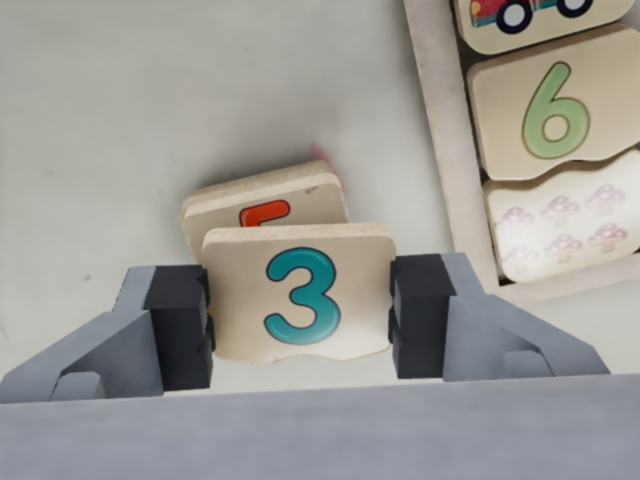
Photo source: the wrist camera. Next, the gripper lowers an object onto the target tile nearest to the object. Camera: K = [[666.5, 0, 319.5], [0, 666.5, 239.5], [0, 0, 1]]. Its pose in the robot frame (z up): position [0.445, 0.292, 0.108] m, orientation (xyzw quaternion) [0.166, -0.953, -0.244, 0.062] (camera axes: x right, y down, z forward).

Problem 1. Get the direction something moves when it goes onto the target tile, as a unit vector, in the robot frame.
[0.00, 0.00, -1.00]

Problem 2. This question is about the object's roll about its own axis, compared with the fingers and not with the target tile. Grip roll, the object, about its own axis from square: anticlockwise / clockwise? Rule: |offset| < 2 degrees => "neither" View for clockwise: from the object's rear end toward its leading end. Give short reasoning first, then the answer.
Across its leading end, its midline runs from (209, 292) to (389, 284)
Square in the fingers, that would run from (209, 292) to (389, 284)
So it's rolled about 0°
=> neither

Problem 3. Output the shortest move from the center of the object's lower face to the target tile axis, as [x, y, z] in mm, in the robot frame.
[4.0, 4.7, 0.0]

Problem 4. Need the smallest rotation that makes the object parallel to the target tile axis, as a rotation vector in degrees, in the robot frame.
[-1, 0, 0]

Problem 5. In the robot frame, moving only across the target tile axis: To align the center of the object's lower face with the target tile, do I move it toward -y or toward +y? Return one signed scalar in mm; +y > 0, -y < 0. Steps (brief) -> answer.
Move to the right ≈ -5.3 mm, along [-0.95, -0.31, 0.00]
Move away from the viewer ≈ 3.2 mm, along [-0.31, 0.95, 0.00]
y: -5.3 × -0.31 + 3.2 × 0.95 = 4.7 mm
=> 4.7

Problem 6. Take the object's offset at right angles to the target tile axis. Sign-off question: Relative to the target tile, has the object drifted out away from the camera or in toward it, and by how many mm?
In toward the camera, 3.2 mm

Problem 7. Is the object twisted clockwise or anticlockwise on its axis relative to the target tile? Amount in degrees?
Clockwise, 13 degrees

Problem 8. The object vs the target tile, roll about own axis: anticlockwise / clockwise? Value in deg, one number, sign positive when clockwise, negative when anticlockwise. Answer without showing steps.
13
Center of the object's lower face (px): (300, 288)
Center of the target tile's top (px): (275, 255)
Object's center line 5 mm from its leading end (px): (300, 302)
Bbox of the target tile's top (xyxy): [184, 184, 360, 314]
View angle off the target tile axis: 30 degrees
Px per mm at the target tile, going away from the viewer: 3.9
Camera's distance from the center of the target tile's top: 14.9 cm
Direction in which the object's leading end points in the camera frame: [-0.05, -0.47, 0.88]
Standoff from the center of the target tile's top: 18.3 mm
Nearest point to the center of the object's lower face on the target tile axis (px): (273, 301)
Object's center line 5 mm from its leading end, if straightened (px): (300, 302)
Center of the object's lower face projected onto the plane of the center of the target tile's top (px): (299, 243)
